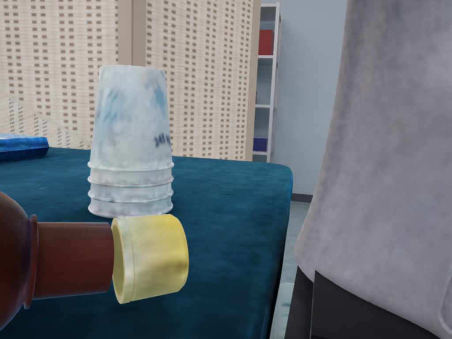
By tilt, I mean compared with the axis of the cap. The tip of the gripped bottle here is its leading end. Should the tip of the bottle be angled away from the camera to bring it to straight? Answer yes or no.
no

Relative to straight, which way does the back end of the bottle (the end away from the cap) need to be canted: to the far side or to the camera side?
Far side

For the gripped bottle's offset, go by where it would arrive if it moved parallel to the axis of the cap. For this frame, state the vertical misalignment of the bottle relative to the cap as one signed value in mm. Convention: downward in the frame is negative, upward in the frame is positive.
+2 mm

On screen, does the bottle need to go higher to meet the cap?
No

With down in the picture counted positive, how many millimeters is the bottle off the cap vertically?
-2 mm

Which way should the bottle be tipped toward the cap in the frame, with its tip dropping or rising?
rising

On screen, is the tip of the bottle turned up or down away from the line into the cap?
down

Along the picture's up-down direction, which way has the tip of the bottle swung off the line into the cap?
Downward
